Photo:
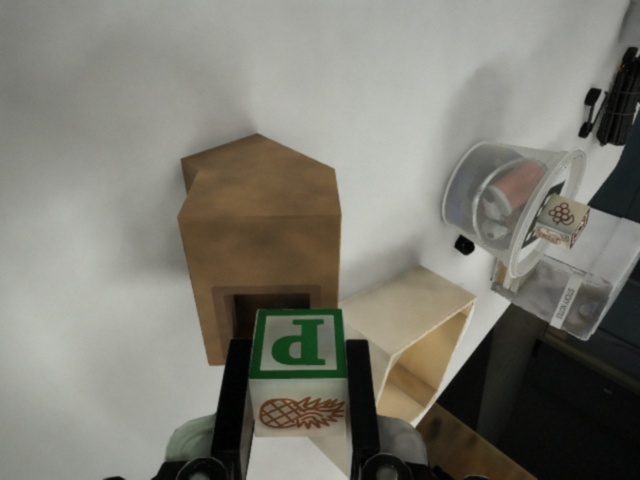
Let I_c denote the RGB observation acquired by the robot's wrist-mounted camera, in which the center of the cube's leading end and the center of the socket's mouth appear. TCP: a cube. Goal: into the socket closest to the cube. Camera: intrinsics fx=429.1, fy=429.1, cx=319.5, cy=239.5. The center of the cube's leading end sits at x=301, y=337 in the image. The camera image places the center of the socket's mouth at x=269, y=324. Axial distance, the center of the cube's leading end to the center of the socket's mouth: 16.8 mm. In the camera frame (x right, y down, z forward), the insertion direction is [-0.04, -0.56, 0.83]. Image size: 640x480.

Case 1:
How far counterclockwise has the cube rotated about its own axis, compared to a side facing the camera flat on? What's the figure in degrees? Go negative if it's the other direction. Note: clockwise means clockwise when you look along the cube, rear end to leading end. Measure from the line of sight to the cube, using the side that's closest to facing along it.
+2

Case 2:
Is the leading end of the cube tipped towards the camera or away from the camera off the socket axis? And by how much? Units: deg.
0 degrees

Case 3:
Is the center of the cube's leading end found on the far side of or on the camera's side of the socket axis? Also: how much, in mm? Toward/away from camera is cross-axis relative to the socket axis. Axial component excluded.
11 mm to the camera's side

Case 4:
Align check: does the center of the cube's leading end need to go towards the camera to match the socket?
no

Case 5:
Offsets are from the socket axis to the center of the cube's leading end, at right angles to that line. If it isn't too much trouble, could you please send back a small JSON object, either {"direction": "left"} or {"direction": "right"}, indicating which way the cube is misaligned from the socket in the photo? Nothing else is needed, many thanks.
{"direction": "right"}

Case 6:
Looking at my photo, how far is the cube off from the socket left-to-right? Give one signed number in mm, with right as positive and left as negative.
+12 mm

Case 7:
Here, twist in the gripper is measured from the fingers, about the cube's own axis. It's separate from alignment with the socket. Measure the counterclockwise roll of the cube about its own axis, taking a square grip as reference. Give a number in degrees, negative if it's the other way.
0

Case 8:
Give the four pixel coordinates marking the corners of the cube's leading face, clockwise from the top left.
x=256, y=307, x=343, y=307, x=340, y=364, x=262, y=364

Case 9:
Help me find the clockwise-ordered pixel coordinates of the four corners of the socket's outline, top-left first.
x=222, y=294, x=309, y=292, x=310, y=351, x=232, y=353

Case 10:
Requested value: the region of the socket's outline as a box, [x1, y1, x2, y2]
[222, 292, 310, 353]

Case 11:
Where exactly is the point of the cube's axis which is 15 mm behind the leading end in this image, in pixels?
x=300, y=371

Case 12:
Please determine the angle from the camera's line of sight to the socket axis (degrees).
45

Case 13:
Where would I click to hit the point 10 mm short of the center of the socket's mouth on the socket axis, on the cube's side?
x=267, y=343

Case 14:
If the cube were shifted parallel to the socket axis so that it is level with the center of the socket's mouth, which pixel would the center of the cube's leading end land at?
x=301, y=305
